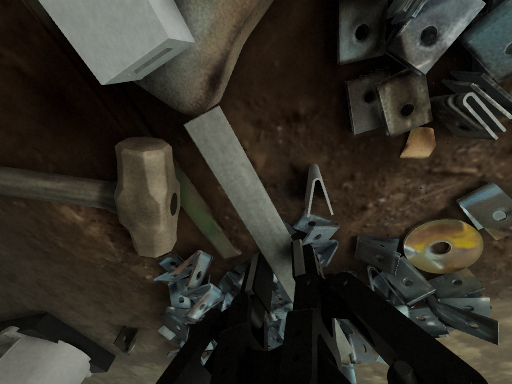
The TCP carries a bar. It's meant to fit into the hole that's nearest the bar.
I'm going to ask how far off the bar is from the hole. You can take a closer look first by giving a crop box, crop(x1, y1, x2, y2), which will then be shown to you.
crop(10, 0, 310, 300)
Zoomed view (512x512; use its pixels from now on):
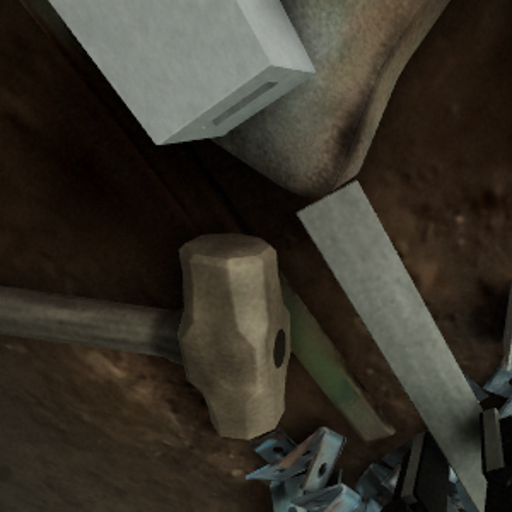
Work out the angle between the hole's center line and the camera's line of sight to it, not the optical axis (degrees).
78°
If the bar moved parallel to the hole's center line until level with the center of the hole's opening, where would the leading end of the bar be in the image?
[265, 90]
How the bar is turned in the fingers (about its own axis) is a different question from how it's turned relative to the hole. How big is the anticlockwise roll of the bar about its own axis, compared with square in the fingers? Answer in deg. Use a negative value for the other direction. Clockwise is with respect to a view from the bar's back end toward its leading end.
-24
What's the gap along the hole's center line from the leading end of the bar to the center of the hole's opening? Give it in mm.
35 mm
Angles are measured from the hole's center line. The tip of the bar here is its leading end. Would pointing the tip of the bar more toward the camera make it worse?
No
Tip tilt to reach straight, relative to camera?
10° toward the camera.
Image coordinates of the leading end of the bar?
[326, 196]
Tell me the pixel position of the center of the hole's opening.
[238, 106]
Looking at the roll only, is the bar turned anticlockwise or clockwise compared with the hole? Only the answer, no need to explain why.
Clockwise
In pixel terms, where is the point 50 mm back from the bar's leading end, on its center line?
[395, 316]
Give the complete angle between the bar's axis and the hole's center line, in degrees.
10°
